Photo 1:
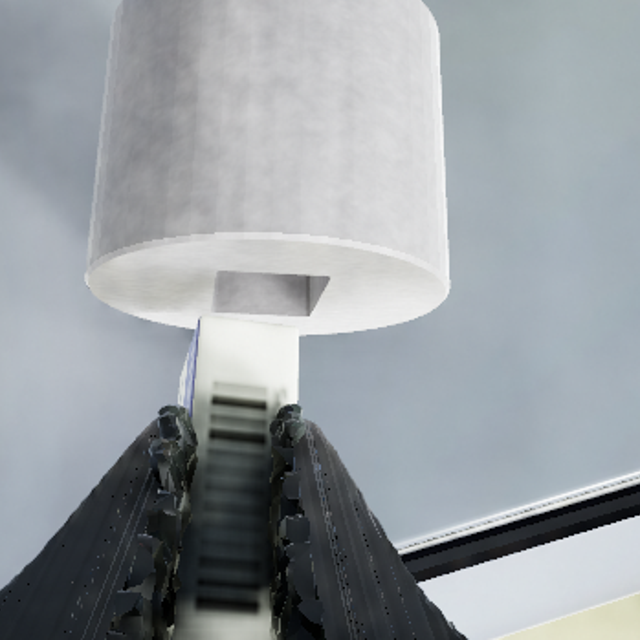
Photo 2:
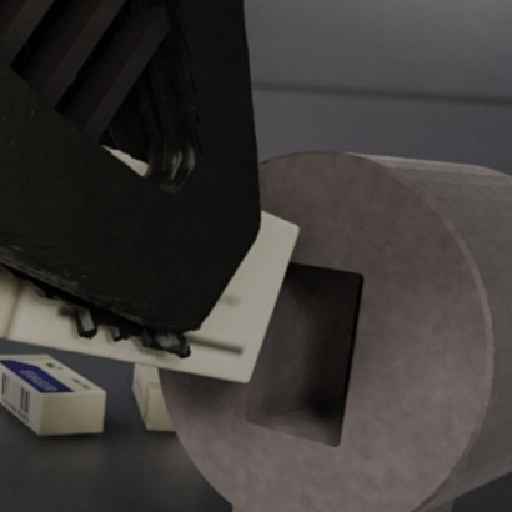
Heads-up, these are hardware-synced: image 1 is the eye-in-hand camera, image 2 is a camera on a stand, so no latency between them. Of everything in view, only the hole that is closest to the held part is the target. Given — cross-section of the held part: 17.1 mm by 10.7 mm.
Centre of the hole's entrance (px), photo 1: (266,295)
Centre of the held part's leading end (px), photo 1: (236,351)
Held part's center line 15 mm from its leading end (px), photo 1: (228,485)
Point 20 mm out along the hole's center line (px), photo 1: (261,464)
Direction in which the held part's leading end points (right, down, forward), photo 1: [0.04, -0.83, 0.55]
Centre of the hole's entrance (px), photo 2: (301,352)
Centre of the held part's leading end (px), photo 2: (237,294)
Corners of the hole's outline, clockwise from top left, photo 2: (263,258), (364,274), (339,448), (244,421)
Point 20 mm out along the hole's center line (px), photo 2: (191,371)
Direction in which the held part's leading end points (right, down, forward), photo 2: [0.65, 0.05, 0.76]
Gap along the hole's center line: 0.0084 m
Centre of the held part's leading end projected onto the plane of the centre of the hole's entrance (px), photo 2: (280,290)
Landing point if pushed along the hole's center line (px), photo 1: (239,279)
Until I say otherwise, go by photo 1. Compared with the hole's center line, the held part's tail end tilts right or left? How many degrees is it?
1° left
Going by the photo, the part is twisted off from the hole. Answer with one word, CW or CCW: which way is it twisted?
CW
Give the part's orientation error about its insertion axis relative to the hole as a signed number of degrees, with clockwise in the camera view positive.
6°
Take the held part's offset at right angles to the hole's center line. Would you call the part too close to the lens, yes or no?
Yes
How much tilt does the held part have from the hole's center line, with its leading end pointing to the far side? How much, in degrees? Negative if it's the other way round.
+13
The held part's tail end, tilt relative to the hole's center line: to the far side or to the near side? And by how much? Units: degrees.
13° to the near side
